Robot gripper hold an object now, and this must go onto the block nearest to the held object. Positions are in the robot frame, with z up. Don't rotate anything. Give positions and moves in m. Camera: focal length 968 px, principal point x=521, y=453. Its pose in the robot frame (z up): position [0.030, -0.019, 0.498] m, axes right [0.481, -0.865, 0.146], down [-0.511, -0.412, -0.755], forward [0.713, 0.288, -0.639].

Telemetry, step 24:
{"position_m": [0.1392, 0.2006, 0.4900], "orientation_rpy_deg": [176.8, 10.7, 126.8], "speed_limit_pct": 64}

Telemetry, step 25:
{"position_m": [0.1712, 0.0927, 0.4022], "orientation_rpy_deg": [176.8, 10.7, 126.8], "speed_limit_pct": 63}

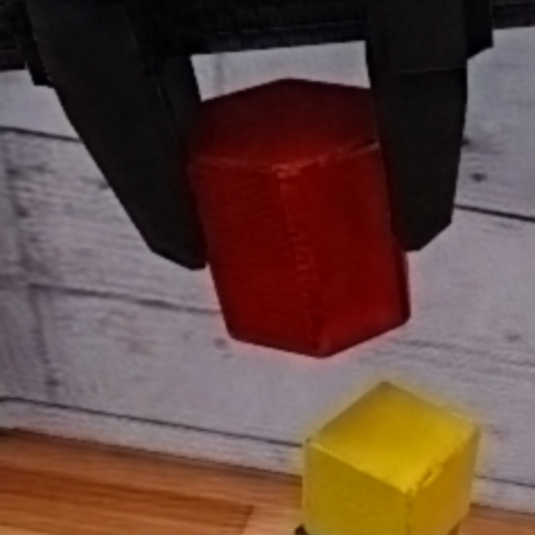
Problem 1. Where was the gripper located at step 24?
[0.1392, 0.2006, 0.4900]
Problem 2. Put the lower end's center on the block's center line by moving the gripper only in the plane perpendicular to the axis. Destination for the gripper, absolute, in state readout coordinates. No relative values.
[0.1706, 0.0713, 0.4022]
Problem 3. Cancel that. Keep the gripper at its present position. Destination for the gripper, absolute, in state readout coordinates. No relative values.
[0.1712, 0.0927, 0.4022]
